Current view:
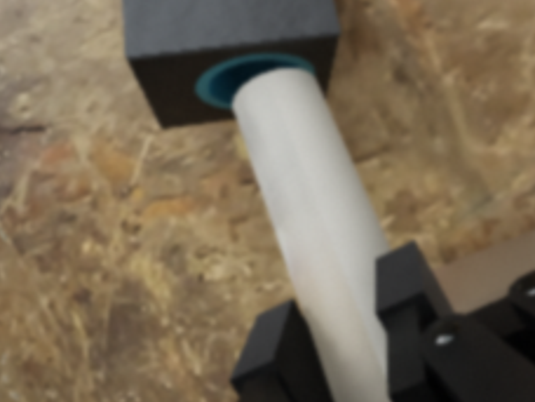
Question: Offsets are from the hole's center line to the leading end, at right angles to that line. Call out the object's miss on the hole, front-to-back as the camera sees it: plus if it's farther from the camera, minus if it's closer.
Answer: -3.2 mm

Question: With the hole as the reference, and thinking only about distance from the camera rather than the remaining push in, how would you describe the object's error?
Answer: Closer to the camera than the target

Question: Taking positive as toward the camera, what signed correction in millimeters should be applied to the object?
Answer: -3.2 mm

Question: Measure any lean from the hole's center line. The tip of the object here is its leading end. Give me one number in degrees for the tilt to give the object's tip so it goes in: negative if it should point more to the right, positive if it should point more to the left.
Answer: -10°

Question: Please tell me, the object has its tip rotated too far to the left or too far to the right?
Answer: Too far to the left.

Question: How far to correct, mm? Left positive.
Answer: 3.5 mm

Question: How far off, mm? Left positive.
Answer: -3.5 mm

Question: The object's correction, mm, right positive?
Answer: -3.5 mm

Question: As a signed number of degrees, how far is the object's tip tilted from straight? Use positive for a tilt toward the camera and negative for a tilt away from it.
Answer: -8°
